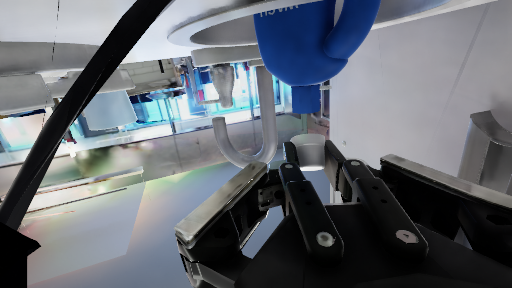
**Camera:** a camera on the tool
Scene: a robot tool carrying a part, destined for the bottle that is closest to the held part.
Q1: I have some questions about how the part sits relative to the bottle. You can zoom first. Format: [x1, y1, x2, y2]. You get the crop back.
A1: [250, 70, 360, 180]
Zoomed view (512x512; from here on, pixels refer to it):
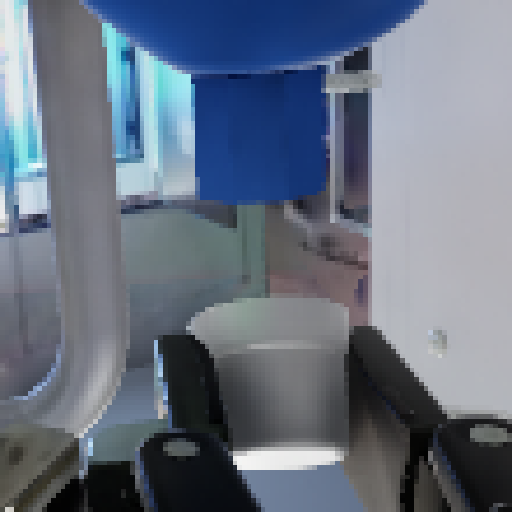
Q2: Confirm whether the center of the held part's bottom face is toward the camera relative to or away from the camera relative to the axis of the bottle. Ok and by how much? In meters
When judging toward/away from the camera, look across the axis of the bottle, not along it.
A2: Hard to tell from this view: somewhere between 0.011 m toward and 0.003 m away. I'd look again from closer, or from another side.
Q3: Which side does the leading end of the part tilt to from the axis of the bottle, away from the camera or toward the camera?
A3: away
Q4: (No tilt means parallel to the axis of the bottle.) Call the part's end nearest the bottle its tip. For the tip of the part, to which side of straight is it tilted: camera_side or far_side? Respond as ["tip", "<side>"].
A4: ["tip", "far_side"]
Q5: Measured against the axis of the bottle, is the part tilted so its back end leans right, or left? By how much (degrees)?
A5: 2 deg right
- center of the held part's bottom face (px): [266, 319]
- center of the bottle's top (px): [260, 188]
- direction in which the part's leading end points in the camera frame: [-0.02, -0.96, 0.27]
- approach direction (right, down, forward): [-0.12, -0.93, -0.34]
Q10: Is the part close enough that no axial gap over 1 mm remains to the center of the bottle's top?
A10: no
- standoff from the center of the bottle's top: 0.022 m
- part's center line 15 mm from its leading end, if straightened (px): [270, 404]
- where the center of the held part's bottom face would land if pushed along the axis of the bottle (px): [261, 188]
